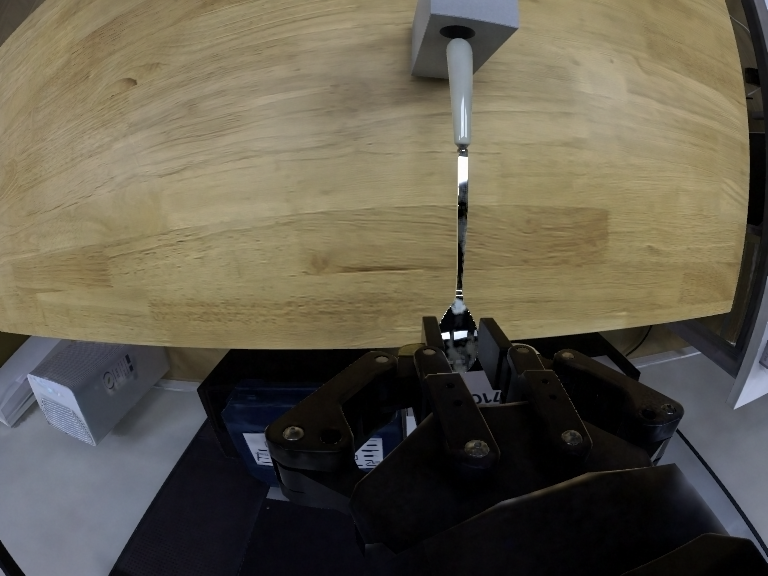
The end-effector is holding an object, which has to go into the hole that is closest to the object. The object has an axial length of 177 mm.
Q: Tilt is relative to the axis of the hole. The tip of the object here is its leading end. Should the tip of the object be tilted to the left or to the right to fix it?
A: The tip should be tilted to the right.

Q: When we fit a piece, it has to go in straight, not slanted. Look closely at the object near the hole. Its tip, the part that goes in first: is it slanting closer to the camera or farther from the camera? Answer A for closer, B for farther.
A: B

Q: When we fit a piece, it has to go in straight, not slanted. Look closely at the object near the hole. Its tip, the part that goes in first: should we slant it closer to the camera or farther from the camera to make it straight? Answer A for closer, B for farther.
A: A
